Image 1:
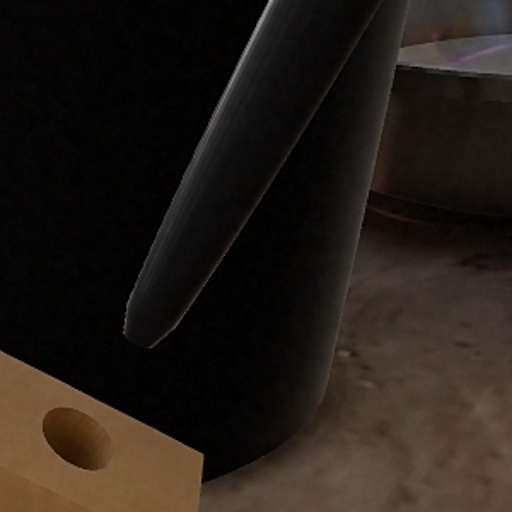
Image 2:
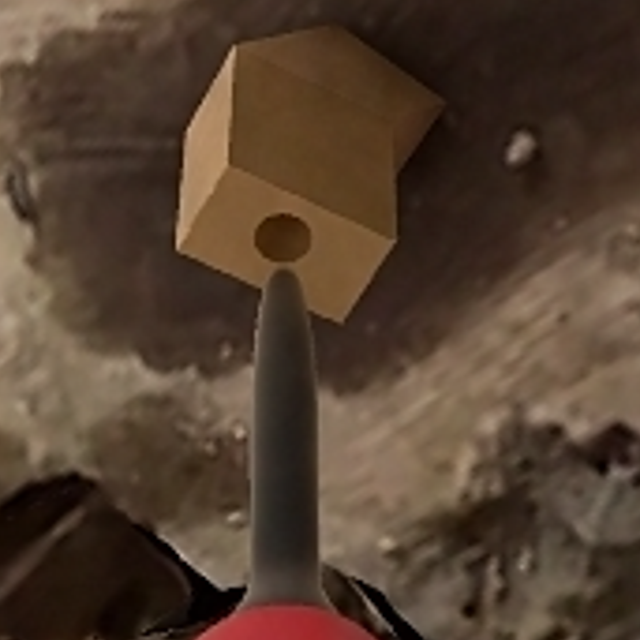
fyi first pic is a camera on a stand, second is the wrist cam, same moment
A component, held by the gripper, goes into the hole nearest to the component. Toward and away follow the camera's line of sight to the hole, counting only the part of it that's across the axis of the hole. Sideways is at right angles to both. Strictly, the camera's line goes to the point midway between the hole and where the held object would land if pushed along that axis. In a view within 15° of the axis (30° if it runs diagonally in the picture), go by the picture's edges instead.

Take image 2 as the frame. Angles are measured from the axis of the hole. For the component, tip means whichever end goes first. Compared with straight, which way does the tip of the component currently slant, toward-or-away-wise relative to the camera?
Away from the camera
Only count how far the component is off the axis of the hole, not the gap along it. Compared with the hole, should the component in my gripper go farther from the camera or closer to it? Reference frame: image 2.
It should go farther from the camera.
